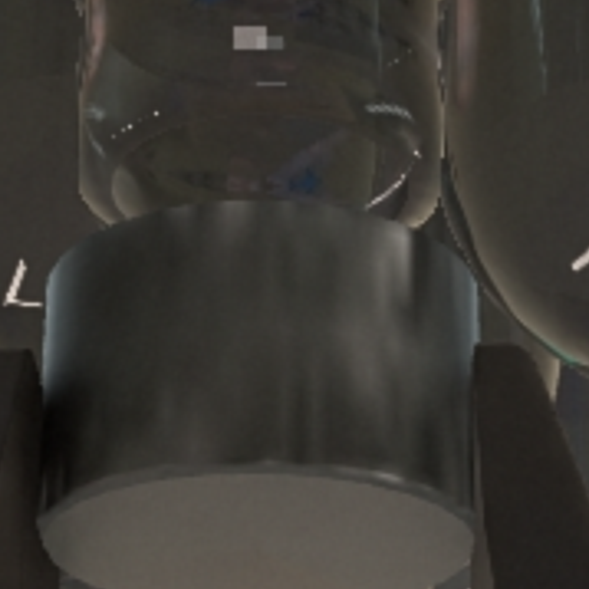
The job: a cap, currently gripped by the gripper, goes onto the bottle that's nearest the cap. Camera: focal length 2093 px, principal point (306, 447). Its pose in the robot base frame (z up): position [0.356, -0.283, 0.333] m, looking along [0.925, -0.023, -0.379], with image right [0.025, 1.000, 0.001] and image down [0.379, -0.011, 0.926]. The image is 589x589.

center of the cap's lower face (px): (262, 302)
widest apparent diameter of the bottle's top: 361 px
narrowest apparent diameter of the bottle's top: 178 px
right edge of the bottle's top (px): (442, 194)
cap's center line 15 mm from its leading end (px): (260, 519)
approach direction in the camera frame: [0.00, -0.93, 0.38]
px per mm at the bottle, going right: 14.8
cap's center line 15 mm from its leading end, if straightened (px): (261, 518)
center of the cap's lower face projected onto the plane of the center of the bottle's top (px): (263, 179)
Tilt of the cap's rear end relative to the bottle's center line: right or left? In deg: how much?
0°
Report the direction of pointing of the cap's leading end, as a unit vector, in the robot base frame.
[-0.01, 0.01, -1.00]
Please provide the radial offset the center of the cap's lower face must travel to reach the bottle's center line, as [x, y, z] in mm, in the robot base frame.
[1.8, -0.3, 0.0]
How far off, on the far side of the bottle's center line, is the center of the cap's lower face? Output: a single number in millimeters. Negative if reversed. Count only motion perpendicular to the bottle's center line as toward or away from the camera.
-2
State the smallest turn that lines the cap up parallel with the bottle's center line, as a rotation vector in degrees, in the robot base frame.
[0, -1, 0]
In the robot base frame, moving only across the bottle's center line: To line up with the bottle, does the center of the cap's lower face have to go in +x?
yes
